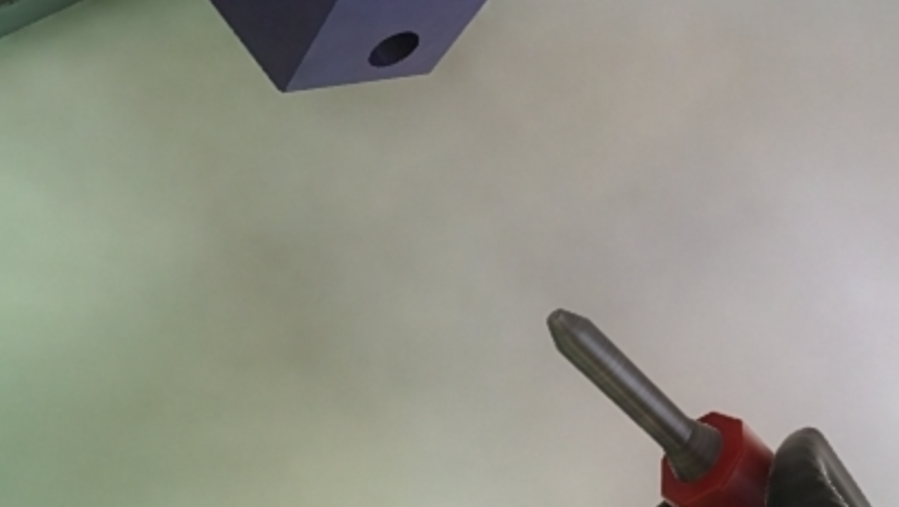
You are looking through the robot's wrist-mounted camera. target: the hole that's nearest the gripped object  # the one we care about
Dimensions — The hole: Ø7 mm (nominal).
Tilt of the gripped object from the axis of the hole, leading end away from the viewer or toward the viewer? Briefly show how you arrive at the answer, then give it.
If it were straight, the gripped object would be seen about 93° from end-on
It's seen about 109° from end-on
Its rear end leans 109 - 93 = 16° away from the viewer, so its leading end points toward the viewer
=> toward
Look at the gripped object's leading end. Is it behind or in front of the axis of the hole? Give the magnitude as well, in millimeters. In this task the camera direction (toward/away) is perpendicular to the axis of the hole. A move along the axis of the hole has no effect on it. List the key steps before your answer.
Leading end at [552, 314], hole at [394, 49]
Gap along the axis ≈ 39.6 mm
Pushed straight in, it lands at [369, 69]
Its miss has a component of 4.7 px away from the viewer
Scale that way ≈ 3.73 px/mm
Offset = 4.7 / 3.73 = 1.3 mm
=> 1.3 mm behind
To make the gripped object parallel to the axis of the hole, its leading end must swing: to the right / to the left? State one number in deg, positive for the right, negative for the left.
+8
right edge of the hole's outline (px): [418, 36]
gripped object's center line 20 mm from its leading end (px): [645, 403]
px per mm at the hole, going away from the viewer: 3.8
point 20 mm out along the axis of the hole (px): [488, 177]
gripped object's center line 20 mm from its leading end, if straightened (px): [639, 431]
